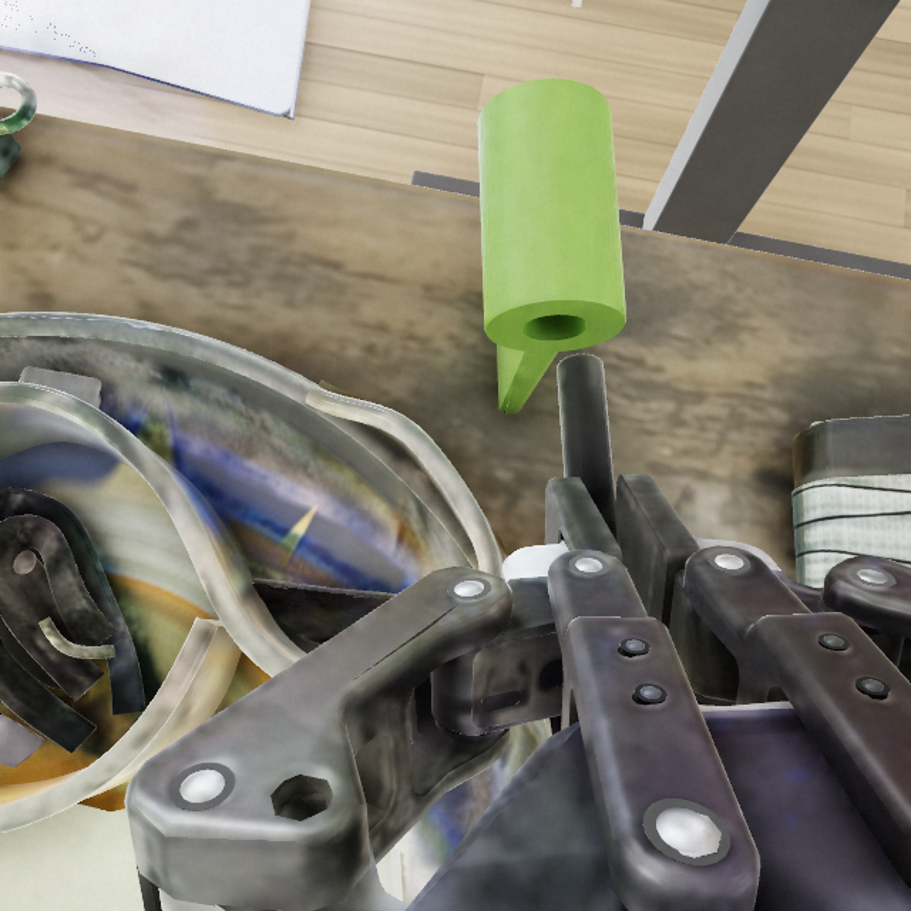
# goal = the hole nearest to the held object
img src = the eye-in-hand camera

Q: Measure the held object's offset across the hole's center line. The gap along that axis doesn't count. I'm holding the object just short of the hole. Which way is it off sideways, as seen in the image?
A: Right.
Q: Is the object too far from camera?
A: No
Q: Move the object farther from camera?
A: Yes
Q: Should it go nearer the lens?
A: No
